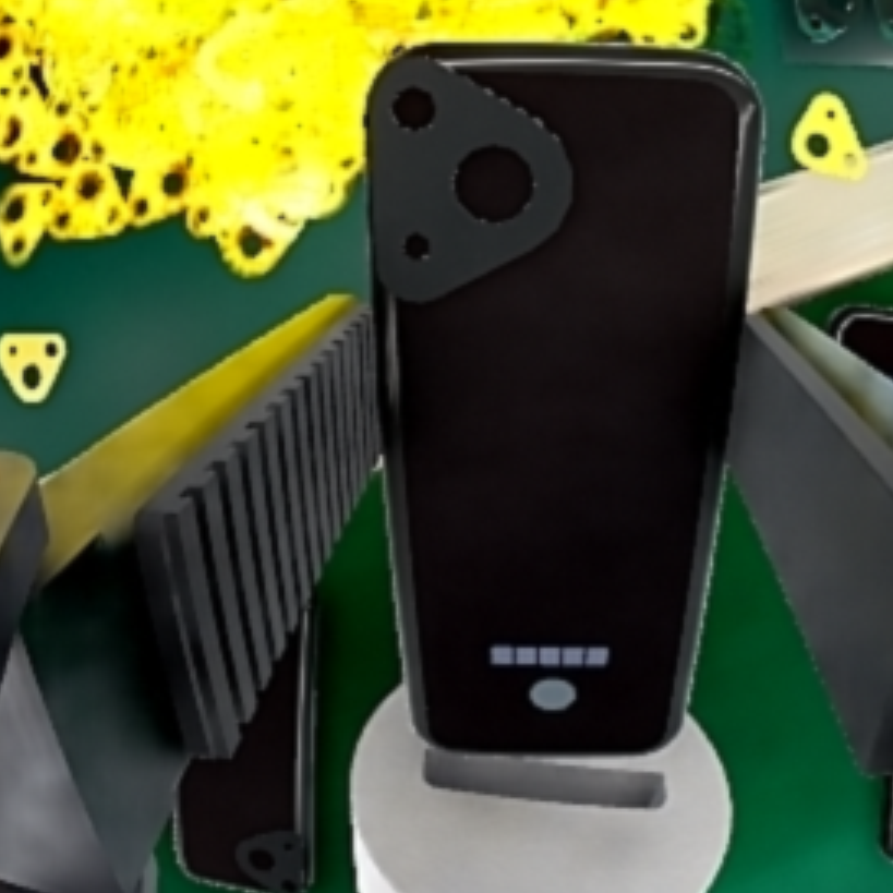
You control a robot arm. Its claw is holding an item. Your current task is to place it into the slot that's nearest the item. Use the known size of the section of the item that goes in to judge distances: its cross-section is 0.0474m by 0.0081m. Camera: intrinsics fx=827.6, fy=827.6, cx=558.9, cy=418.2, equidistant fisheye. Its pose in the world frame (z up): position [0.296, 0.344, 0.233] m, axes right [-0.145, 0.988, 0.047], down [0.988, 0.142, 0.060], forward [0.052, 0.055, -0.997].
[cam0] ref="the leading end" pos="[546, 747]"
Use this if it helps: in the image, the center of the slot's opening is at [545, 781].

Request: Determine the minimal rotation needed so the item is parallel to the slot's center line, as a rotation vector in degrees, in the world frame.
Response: [-3, 4, -6]

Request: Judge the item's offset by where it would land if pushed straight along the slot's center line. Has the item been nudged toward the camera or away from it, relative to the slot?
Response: Toward it

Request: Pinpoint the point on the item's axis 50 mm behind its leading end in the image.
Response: [552, 516]

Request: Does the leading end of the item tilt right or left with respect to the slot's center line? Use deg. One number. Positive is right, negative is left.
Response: +8

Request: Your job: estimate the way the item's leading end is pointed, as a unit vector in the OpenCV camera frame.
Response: [-0.03, 0.89, 0.45]

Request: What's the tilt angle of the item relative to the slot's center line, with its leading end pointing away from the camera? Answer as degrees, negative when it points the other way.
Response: -3

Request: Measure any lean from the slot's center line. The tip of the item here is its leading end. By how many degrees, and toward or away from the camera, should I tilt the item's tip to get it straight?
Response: 3 degrees, away from the camera.

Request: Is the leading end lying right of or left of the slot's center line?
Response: left

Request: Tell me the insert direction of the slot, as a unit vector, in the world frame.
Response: [0.89, 0.00, -0.46]

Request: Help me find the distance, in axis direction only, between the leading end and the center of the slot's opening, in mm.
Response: 18.0 mm

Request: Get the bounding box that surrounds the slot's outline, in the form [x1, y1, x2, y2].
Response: [419, 747, 667, 811]

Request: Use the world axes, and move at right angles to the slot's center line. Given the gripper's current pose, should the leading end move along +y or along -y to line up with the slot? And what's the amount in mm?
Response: +y, 2.1 mm

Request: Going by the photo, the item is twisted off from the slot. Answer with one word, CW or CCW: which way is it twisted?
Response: CCW

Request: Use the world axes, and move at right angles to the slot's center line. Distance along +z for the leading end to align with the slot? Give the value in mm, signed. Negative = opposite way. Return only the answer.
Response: -4.2

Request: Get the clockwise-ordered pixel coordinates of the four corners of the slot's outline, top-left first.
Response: [425, 747], [664, 773], [667, 811], [419, 786]

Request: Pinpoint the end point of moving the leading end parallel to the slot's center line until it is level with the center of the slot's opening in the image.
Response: [533, 800]
